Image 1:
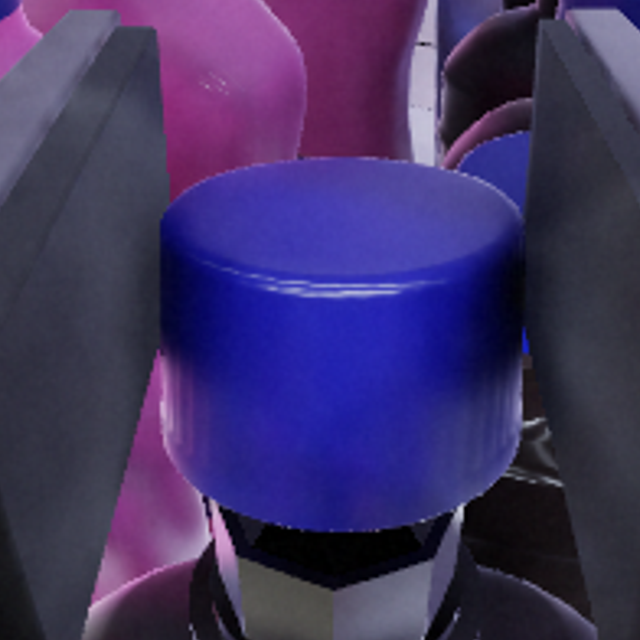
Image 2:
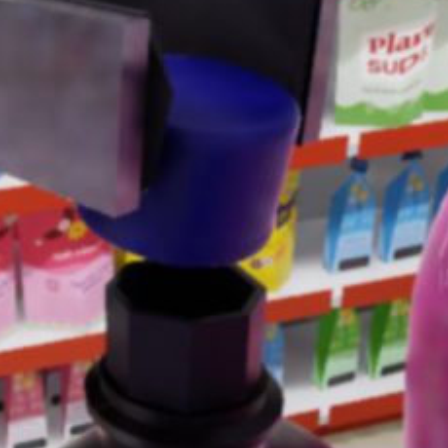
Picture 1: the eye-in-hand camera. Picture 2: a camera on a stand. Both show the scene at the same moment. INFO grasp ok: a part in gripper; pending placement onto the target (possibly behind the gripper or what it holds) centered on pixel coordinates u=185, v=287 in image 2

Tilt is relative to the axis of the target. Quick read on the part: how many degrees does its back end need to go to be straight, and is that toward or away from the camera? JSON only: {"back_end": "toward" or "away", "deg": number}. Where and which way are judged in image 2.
{"back_end": "away", "deg": 8}

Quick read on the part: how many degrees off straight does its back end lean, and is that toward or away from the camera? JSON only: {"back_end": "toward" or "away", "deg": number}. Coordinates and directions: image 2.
{"back_end": "toward", "deg": 8}

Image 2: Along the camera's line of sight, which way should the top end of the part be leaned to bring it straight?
Away from the camera

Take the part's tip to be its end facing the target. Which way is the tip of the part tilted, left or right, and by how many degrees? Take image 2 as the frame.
Left, 10 degrees

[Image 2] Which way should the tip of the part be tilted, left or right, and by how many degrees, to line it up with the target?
Right, 10 degrees

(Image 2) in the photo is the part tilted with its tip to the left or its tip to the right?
left

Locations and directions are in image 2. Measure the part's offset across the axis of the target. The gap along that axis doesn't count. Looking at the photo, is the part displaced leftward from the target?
Yes

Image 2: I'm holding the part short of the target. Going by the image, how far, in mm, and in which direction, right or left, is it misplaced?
2 mm, left

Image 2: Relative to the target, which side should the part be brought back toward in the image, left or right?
Right

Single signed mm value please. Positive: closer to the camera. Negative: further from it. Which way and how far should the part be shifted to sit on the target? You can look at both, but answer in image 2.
2

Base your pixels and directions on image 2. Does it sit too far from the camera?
Yes.
